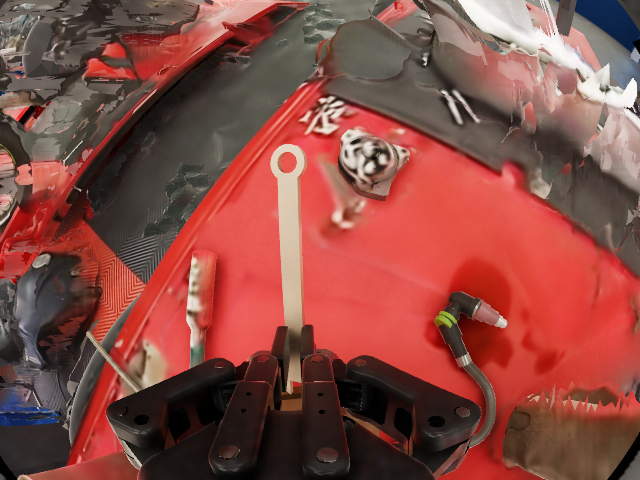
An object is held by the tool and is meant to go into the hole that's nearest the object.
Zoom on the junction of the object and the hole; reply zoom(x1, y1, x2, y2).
zoom(200, 250, 380, 430)
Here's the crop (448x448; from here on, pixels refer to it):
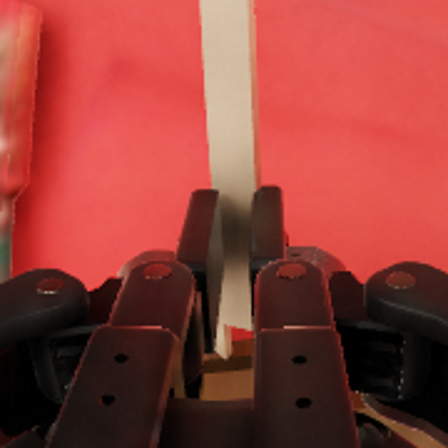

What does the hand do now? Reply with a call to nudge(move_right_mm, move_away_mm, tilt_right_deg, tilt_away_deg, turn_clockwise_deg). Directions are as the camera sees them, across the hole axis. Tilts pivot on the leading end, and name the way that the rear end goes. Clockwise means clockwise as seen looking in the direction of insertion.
nudge(-0.4, 0.4, -8, 0, -21)

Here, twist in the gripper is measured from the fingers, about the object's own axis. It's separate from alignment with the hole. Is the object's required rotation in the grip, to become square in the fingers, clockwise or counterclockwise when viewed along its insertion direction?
Counterclockwise

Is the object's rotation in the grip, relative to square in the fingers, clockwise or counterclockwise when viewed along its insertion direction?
Clockwise

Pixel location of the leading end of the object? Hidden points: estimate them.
[248, 360]

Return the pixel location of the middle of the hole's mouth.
[247, 362]

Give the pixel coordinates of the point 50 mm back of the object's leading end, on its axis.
[237, 199]

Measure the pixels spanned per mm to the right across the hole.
3.8

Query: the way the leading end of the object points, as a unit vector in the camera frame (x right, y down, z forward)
[0.02, 0.98, 0.18]

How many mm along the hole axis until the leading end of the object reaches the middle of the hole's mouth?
1.1 mm

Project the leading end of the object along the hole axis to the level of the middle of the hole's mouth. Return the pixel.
[249, 363]

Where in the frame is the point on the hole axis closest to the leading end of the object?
[246, 359]
